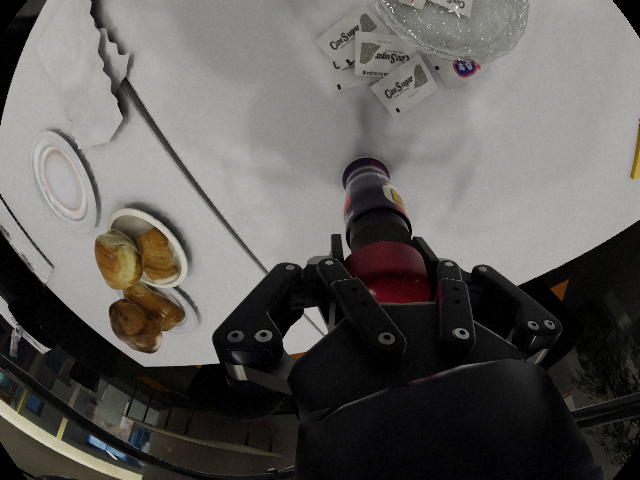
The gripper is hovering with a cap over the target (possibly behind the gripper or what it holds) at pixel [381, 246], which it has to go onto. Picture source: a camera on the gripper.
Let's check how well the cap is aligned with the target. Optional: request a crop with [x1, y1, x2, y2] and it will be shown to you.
[290, 160, 440, 310]
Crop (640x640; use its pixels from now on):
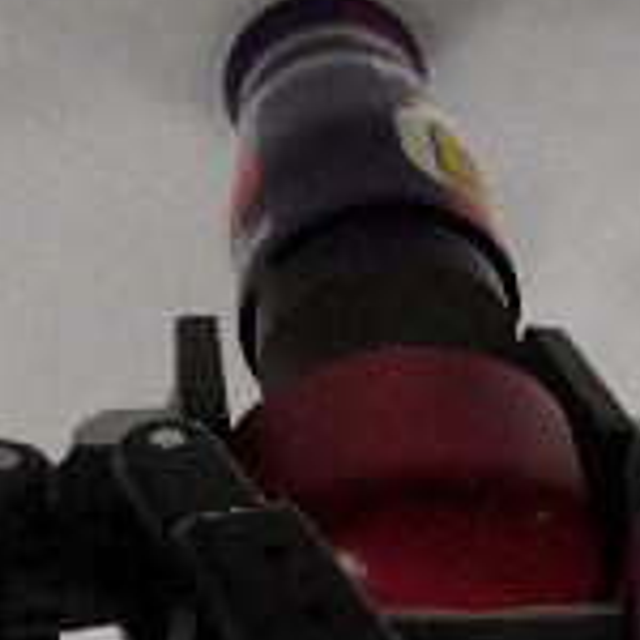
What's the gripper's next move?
Tilt the cap's tail end 3° to the near side, pivoting on its leading end. Shift the cap 3 mm right and 3 mm to the far side. Then guide it straight on.
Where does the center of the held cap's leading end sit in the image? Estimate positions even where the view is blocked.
(393, 484)
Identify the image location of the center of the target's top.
(390, 368)
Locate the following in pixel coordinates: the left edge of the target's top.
(260, 394)
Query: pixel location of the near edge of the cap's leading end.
(365, 349)
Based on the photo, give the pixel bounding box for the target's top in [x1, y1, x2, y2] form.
[260, 258, 517, 463]
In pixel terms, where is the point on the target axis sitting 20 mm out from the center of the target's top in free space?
(408, 456)
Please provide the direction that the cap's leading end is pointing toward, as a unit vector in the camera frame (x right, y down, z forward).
[0.04, -0.65, 0.76]
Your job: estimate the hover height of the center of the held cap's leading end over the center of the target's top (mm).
28
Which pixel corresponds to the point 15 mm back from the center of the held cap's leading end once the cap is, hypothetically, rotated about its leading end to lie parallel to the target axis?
(407, 567)
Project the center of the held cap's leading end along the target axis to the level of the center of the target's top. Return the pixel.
(369, 356)
